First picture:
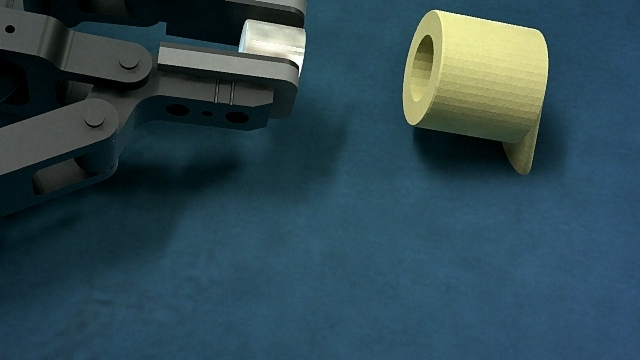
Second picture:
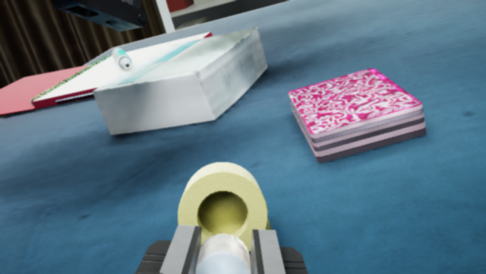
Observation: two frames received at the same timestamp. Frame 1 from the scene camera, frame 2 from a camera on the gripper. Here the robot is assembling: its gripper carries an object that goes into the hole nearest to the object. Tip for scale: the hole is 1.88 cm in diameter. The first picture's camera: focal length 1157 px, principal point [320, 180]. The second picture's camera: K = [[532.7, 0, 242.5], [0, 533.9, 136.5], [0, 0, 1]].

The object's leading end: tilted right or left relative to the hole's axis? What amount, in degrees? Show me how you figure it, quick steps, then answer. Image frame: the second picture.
Leading end at [223, 258]
10 mm back along its center line: [222, 270]
If it were straight, that would be at [223, 269]
The difference has a component of 0.7 px left
At about 3.55 px/mm, that's 0.7 / 3.55 = 0.2 mm
Its back end leans asin(0.2 / 10) = 1° that way, so its leading end points right
So: right, 1°

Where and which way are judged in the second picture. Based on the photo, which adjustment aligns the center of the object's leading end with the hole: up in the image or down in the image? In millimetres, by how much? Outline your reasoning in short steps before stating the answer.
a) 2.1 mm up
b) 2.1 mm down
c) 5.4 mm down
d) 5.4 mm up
Leading end at [223, 258], hole at [223, 216]
Gap along the axis ≈ 34.0 mm
Pushed straight in, it lands at [222, 231]
Its miss has a component of 14.8 px down in the image
Scale that way ≈ 2.72 px/mm
Offset = 14.8 / 2.72 = 5.4 mm
So: d

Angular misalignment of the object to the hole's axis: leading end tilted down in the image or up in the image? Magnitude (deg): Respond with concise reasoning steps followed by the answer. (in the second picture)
Leading end at [223, 258]
10 mm back along its center line: [222, 270]
If it were straight, that would be at [223, 269]
The difference has a component of 1.5 px down in the image
At about 3.49 px/mm, that's 1.5 / 3.49 = 0.4 mm
Its back end leans asin(0.4 / 10) = 2° that way, so its leading end points up in the image
So: up, 2°
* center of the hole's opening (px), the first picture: [421, 67]
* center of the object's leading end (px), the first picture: [299, 57]
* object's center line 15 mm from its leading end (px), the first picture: [246, 48]
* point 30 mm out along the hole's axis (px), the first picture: [318, 49]
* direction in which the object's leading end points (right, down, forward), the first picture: [0.97, 0.15, 0.18]
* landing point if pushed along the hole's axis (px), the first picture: [415, 77]

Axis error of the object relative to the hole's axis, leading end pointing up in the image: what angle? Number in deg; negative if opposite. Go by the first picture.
0
